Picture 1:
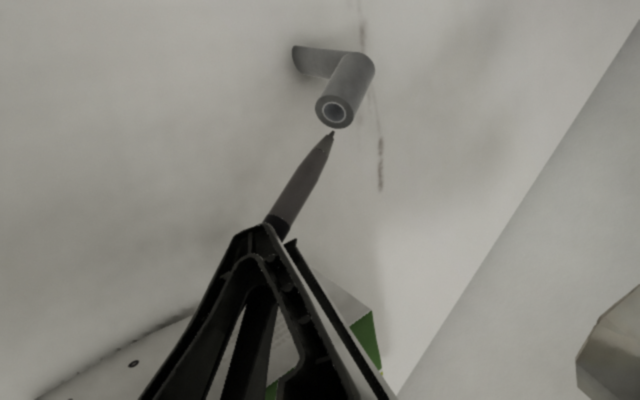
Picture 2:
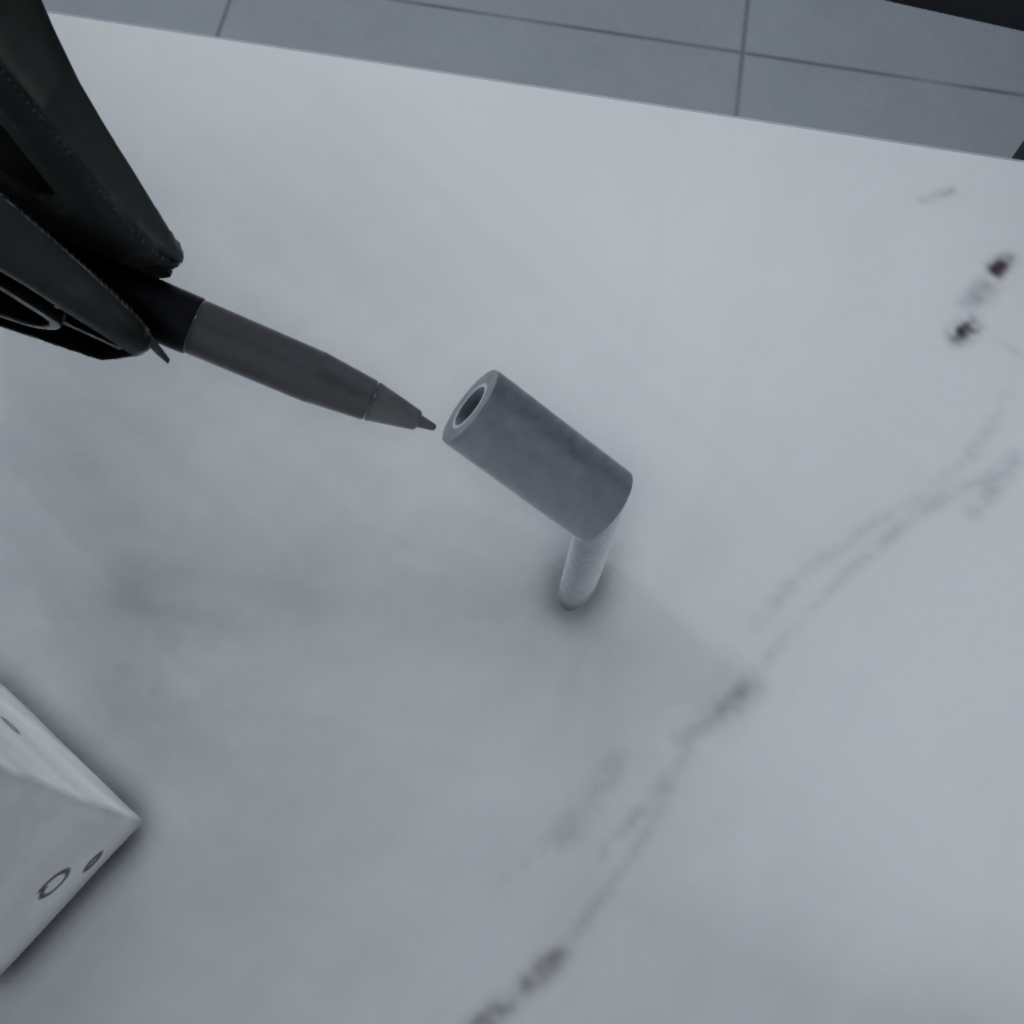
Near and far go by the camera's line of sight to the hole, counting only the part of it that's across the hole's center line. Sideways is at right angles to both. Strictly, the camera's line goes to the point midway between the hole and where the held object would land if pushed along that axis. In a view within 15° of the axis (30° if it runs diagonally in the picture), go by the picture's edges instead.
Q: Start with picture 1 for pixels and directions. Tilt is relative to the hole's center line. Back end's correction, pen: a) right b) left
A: a

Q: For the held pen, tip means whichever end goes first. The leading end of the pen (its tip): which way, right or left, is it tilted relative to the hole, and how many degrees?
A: Right, 4°

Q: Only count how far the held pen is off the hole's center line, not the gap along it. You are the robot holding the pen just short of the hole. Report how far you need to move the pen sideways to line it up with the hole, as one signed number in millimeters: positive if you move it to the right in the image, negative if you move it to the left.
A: -3 mm

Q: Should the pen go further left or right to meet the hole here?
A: left

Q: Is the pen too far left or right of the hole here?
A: right

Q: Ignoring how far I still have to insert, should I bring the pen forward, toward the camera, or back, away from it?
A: I should bring it forward.

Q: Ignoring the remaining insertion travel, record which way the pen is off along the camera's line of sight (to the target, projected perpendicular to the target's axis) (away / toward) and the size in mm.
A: Away, 6 mm

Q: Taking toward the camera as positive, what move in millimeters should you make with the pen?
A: 6 mm

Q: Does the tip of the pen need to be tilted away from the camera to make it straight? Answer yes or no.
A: yes
